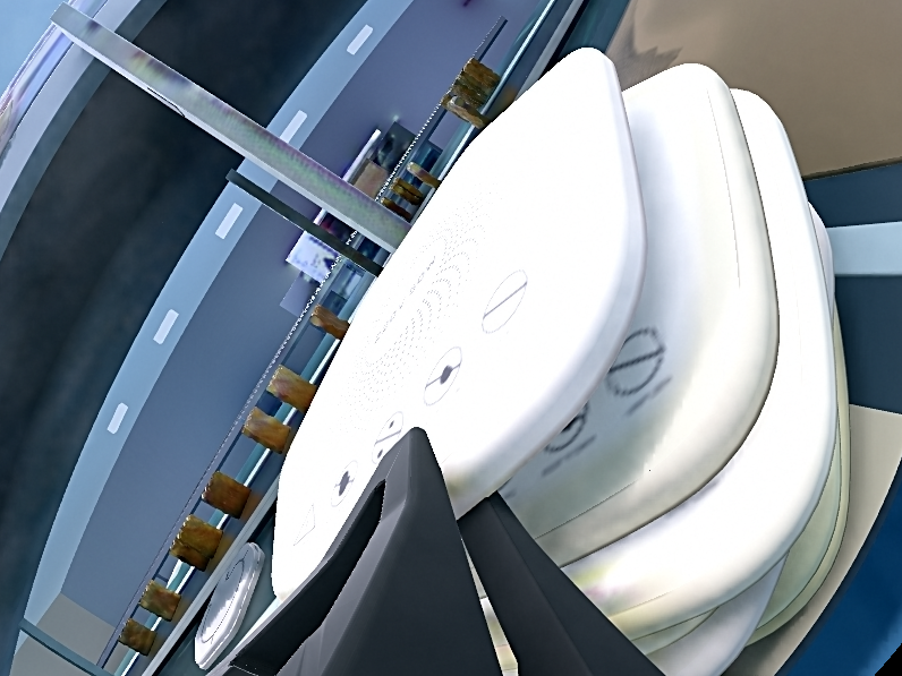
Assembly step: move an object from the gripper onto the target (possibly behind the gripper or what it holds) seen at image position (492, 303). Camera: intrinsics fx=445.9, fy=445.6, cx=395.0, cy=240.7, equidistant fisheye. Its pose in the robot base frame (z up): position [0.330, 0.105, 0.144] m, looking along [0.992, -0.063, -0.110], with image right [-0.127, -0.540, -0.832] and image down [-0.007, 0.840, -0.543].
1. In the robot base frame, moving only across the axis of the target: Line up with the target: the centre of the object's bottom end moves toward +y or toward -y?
-y

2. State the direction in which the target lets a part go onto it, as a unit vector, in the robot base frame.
[0.00, 0.00, -1.00]

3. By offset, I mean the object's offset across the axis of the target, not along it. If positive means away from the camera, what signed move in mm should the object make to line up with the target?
-9.6 mm

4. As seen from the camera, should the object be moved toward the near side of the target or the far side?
near

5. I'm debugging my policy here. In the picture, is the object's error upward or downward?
Downward

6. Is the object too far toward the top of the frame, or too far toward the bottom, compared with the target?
Too far toward the bottom

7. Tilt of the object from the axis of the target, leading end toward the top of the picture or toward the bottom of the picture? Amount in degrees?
Up, 1°
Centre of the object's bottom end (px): (423, 311)
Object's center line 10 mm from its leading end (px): (404, 300)
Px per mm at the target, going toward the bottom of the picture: 2.3
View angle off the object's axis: 76°
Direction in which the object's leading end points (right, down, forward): [0.84, 0.52, 0.11]

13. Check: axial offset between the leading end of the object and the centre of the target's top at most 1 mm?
No
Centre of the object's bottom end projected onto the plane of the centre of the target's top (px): (463, 336)
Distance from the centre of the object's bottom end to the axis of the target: 21.6 mm
